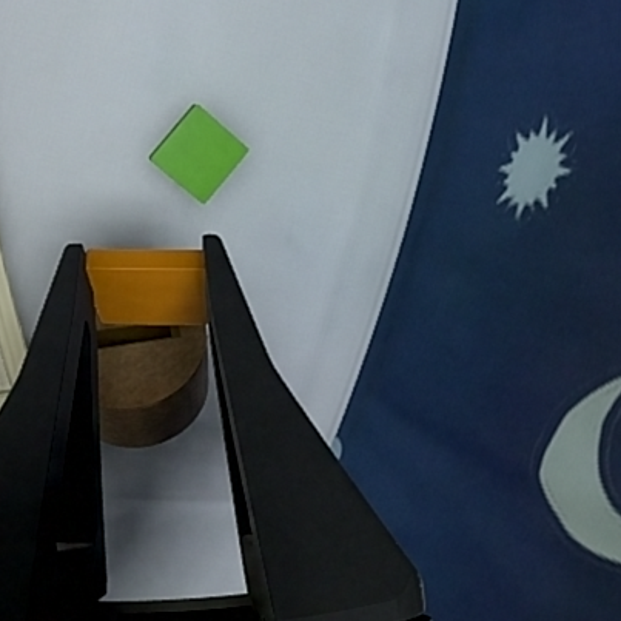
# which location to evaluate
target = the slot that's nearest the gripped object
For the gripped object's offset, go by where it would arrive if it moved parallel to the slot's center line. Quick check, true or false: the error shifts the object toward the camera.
True

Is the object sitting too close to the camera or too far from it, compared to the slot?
Too close

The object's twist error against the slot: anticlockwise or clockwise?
The twist error is clockwise.

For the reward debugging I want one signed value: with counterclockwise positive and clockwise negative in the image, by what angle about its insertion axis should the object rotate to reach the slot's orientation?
12°

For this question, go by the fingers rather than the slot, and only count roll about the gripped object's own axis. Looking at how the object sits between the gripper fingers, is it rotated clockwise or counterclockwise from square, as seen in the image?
Clockwise

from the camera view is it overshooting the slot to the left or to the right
to the right

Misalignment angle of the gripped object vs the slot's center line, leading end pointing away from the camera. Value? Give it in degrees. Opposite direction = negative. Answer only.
6

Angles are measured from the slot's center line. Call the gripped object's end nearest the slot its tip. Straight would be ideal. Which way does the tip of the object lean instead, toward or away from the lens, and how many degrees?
Away from the lens, 6°
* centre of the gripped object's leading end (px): (155, 315)
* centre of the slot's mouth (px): (124, 335)
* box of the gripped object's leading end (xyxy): [101, 305, 209, 325]
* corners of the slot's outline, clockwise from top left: (77, 334), (168, 320), (171, 337), (79, 350)
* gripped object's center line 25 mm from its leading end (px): (145, 260)
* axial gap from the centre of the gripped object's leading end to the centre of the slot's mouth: 26.8 mm
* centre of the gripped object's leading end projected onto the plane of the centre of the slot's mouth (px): (163, 367)
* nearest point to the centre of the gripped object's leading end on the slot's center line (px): (111, 281)
